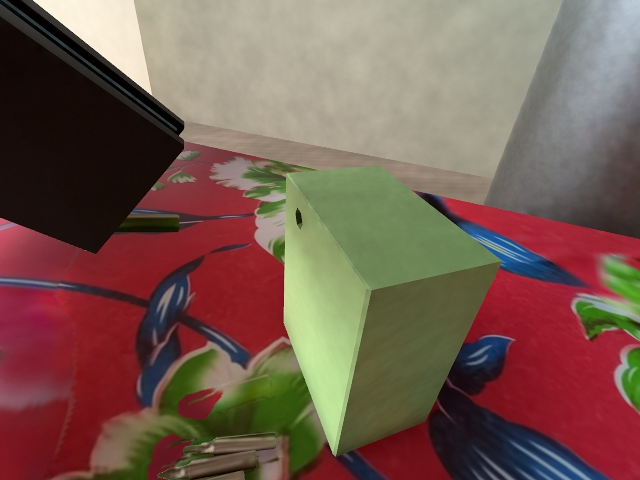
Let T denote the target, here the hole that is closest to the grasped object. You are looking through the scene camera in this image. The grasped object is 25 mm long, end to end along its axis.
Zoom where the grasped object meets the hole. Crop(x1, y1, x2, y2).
crop(40, 50, 340, 350)
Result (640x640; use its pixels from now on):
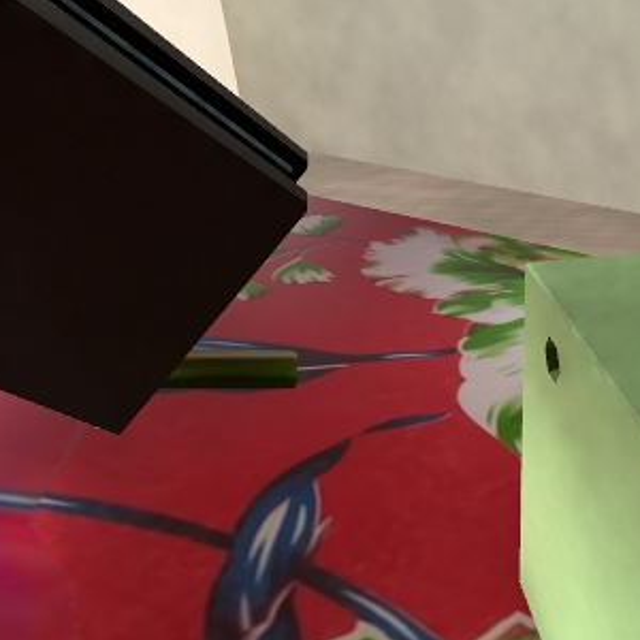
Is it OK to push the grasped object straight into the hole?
No. Swing the grasped object's tail end 8.1° down in the image and 4.5° away from the camera, pivoting on its leading end. Shift the grasped object 2.7 mm down in the image and 0.6 mm away from the camera. Then guide it straight in.
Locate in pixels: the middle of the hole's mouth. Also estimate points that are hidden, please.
(552, 360)
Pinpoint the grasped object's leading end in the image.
(296, 369)
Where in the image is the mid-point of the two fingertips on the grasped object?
(209, 283)
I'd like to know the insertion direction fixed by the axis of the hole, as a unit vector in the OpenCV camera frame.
[0.93, -0.15, 0.33]
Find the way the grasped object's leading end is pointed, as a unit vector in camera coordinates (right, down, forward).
[0.91, -0.01, 0.41]
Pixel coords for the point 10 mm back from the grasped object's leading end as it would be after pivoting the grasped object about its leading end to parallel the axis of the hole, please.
(199, 381)
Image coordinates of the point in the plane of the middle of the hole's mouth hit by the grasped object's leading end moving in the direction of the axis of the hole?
(550, 339)
